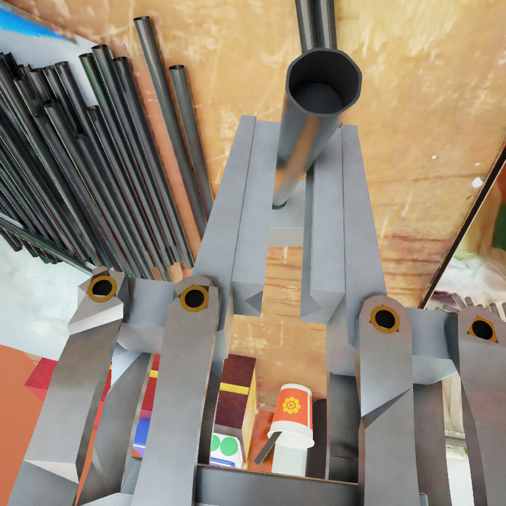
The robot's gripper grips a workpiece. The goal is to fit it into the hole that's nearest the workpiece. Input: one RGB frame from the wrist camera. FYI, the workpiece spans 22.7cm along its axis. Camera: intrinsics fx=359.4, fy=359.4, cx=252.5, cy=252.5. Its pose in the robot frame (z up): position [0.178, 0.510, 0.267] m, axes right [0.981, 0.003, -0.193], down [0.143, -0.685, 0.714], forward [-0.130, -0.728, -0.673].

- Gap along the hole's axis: 2 mm
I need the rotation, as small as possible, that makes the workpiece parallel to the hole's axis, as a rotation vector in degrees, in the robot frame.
[-20, -9, 11]
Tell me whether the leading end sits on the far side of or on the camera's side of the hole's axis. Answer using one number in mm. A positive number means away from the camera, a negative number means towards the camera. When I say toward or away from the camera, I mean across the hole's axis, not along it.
-1
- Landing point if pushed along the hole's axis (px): x=278, y=200
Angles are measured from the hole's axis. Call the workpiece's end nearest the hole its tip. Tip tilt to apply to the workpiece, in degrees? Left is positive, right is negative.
-3°
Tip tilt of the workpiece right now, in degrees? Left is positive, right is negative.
+3°
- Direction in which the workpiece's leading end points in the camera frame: [0.04, -0.07, 1.00]
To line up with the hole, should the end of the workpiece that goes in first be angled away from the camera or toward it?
toward
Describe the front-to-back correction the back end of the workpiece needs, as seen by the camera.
Leaning away from the camera
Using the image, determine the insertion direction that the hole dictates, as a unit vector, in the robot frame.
[0.14, -0.88, -0.45]
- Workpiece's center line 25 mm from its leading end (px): x=279, y=196
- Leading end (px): x=278, y=199
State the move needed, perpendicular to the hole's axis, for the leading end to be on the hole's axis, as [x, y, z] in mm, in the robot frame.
[-1.8, -0.2, -0.2]
